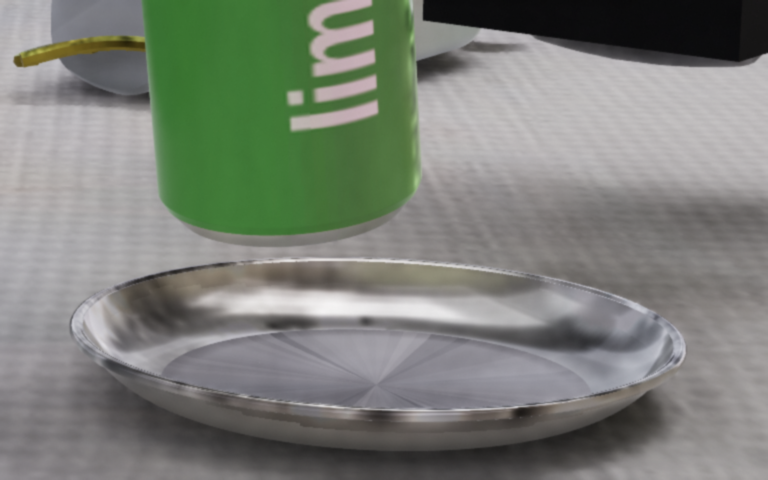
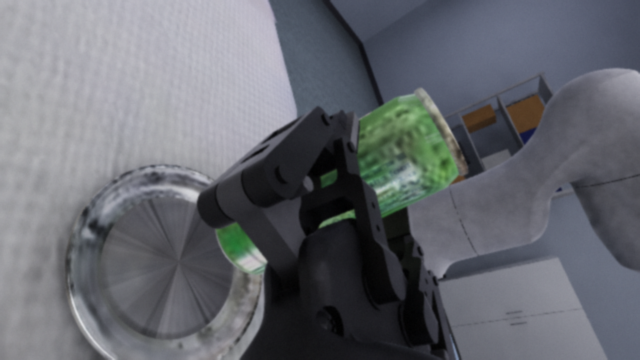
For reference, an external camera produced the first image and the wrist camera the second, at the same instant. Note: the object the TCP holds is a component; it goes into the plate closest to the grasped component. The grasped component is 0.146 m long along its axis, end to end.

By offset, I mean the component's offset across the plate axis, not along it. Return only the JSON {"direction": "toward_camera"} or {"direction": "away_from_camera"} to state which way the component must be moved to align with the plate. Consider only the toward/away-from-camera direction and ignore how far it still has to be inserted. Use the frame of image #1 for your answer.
{"direction": "away_from_camera"}
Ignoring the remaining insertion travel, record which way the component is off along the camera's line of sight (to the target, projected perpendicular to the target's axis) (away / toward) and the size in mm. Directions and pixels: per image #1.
Toward, 8 mm
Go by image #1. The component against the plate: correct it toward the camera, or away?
away
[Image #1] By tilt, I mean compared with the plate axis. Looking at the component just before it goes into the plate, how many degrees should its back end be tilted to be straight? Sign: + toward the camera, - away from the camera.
-8°
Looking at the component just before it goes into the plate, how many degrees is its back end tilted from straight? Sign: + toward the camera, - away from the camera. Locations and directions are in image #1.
+8°
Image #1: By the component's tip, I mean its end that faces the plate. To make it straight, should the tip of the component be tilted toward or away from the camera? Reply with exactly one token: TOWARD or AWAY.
TOWARD
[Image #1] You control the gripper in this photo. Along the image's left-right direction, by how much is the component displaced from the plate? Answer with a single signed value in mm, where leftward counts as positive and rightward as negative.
+20 mm
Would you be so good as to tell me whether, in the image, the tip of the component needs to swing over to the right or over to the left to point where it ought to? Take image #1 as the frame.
It needs to swing 6° over to the left.
